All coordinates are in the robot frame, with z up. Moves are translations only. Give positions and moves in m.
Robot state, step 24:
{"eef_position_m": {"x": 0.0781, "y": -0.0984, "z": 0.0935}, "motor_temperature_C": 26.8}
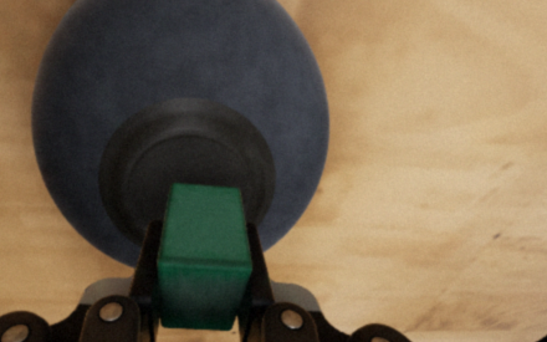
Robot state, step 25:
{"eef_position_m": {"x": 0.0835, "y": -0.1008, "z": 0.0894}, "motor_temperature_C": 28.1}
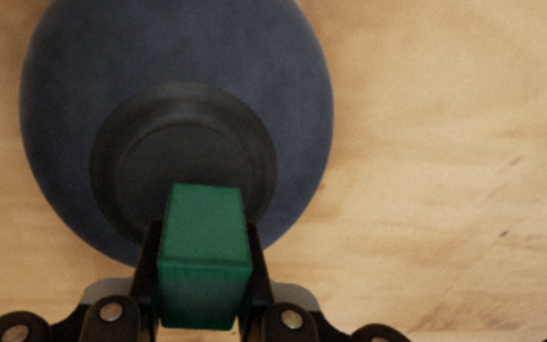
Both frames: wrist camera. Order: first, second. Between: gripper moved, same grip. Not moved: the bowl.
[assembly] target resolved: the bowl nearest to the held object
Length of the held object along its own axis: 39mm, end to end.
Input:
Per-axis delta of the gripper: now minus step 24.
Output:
{"x": 0.0054, "y": -0.0024, "z": -0.0041}
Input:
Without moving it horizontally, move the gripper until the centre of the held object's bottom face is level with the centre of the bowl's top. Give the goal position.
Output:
{"x": 0.0835, "y": -0.1008, "z": 0.0773}
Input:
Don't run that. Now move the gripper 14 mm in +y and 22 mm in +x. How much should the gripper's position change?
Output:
{"x": 0.0220, "y": 0.0140, "z": 0.0000}
